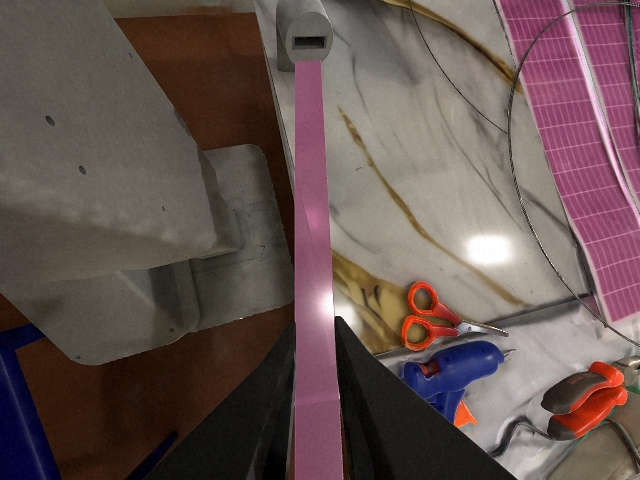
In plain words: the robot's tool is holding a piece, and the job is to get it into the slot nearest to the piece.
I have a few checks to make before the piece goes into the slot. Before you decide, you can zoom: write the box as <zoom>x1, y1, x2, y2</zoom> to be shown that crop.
<zoom>200, 0, 340, 140</zoom>
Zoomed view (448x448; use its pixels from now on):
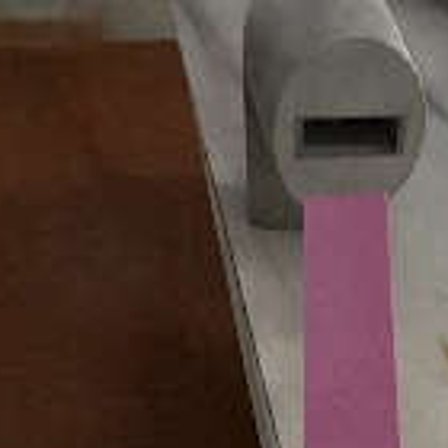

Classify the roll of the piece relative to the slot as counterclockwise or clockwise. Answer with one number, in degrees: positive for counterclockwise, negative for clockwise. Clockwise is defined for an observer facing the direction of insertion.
8

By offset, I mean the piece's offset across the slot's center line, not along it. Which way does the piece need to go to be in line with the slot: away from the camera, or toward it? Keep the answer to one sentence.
It needs to go away from the camera.

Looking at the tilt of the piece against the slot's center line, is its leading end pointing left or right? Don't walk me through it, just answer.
Right

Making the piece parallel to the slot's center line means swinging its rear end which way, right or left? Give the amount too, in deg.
Right, 12 deg

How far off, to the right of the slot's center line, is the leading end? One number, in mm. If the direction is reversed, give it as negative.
-6.2

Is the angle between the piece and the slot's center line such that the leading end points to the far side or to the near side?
Far side

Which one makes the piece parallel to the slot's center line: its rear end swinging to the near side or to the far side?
Far side

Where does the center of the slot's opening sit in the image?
(350, 136)

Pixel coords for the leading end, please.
(345, 197)

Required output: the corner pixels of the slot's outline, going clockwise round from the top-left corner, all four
(302, 119), (399, 117), (395, 153), (302, 156)

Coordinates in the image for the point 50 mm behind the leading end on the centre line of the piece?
(349, 359)

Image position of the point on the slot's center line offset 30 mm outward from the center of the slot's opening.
(381, 216)

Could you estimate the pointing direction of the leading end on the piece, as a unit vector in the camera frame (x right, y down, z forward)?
[-0.04, -0.94, 0.34]

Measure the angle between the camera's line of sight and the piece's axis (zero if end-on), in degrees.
32 deg

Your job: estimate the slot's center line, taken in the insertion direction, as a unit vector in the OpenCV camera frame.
[-0.26, -0.91, 0.32]

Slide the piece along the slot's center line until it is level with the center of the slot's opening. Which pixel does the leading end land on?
(313, 111)

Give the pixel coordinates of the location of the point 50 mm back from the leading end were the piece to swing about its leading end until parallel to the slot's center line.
(404, 356)
